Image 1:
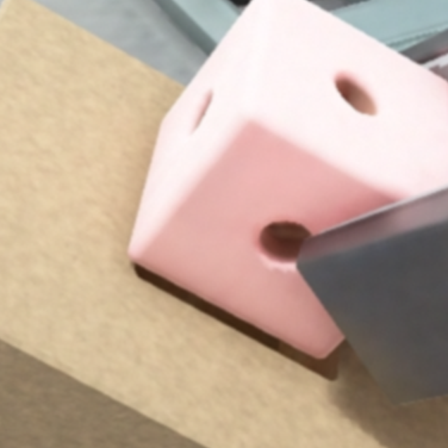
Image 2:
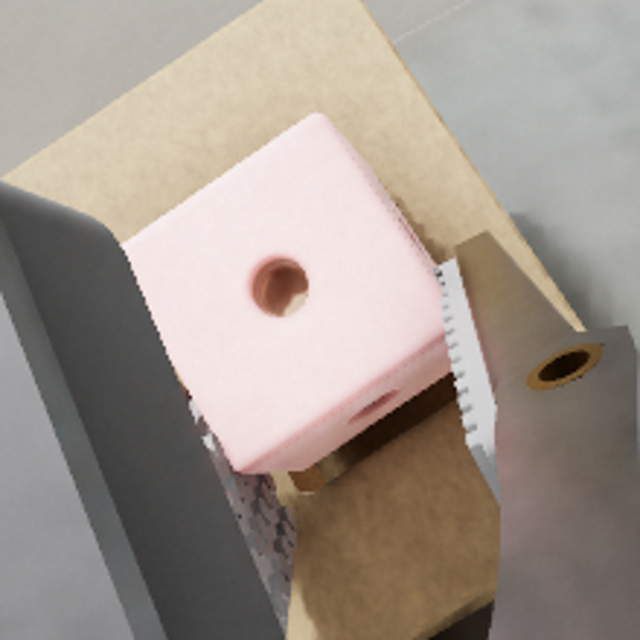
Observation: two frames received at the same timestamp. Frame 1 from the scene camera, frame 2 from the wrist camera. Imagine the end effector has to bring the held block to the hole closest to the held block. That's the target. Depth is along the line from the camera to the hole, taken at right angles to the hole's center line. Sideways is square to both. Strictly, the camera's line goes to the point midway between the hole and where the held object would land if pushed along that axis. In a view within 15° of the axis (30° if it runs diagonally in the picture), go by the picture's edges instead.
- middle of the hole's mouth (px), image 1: [250, 249]
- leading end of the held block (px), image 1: [235, 236]
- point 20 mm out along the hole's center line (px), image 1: [331, 157]
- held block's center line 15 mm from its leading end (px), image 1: [295, 167]
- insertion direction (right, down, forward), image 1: [-0.46, 0.66, 0.59]
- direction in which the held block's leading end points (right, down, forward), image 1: [-0.46, 0.67, 0.58]
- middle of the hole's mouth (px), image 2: [340, 332]
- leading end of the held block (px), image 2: [333, 313]
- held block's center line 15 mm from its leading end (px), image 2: [307, 301]
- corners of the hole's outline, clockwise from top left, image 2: [188, 298], [376, 173], [502, 369], [302, 498]
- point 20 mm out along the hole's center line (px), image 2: [303, 318]
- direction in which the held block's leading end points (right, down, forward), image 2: [0.21, 0.24, 0.95]
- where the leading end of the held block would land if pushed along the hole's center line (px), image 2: [333, 313]
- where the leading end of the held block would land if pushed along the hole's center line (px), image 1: [234, 238]
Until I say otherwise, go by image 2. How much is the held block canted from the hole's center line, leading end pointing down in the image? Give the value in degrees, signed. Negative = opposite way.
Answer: 0.1
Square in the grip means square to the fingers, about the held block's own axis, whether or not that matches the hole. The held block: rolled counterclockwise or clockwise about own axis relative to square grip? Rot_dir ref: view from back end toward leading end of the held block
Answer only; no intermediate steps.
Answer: counterclockwise
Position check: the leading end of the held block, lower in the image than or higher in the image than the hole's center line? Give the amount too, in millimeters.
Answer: 2.5 mm higher
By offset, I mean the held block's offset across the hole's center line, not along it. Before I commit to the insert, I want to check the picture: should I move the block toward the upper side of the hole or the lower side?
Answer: Move it toward the lower side in the picture.
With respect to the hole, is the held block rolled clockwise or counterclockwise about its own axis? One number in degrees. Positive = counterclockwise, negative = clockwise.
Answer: 1.1
